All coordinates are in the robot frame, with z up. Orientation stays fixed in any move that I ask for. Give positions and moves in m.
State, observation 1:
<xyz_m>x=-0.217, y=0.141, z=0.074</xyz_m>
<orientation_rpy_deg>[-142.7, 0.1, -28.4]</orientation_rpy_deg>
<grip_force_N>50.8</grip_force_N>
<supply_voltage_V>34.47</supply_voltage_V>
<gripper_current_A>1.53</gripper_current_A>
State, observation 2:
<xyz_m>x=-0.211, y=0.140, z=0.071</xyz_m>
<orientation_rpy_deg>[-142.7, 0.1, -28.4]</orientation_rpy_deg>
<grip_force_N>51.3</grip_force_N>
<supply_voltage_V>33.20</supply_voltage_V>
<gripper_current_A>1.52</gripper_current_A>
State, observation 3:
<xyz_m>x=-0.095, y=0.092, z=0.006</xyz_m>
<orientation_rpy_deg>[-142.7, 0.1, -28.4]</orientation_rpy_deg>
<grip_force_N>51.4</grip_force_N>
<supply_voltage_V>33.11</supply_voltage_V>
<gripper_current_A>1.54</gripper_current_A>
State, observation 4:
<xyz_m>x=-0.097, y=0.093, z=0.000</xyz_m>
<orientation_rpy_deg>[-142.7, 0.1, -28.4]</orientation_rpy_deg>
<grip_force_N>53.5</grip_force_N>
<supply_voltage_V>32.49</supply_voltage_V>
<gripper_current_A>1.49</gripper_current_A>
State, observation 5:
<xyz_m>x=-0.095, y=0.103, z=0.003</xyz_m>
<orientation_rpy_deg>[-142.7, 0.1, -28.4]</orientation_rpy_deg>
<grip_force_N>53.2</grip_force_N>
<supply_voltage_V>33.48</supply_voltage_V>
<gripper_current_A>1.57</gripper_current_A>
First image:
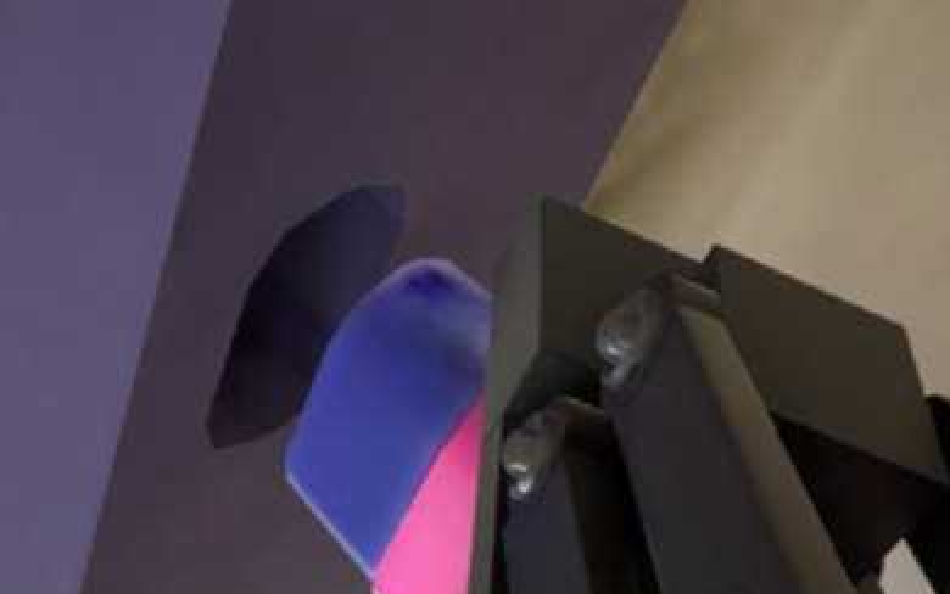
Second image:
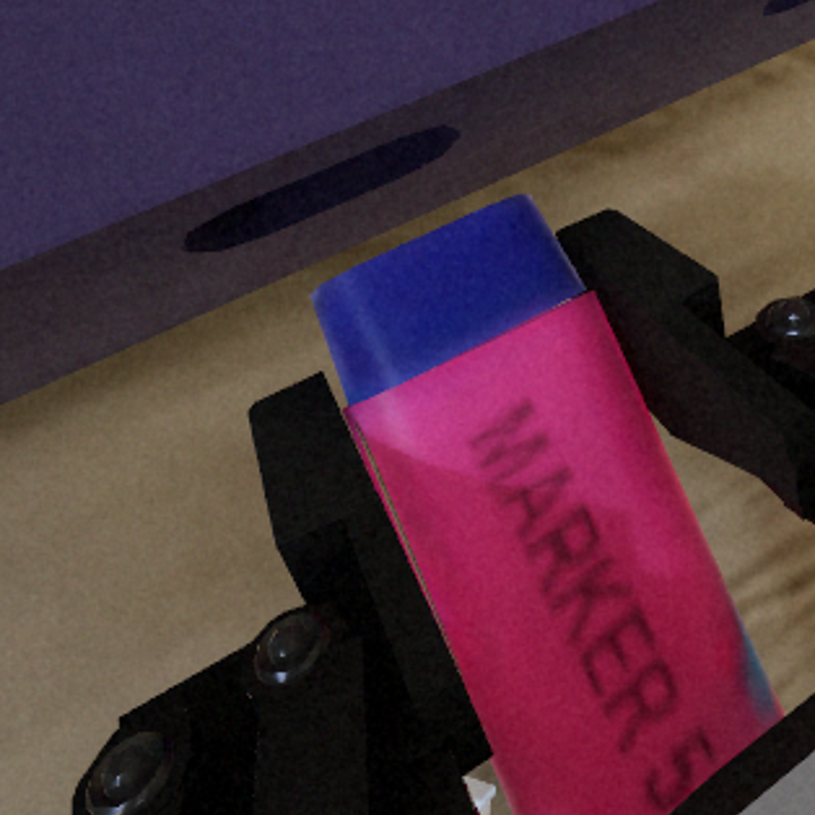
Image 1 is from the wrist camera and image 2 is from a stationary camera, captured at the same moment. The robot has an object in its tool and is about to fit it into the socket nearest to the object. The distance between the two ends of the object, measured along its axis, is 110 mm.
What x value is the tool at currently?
-0.095
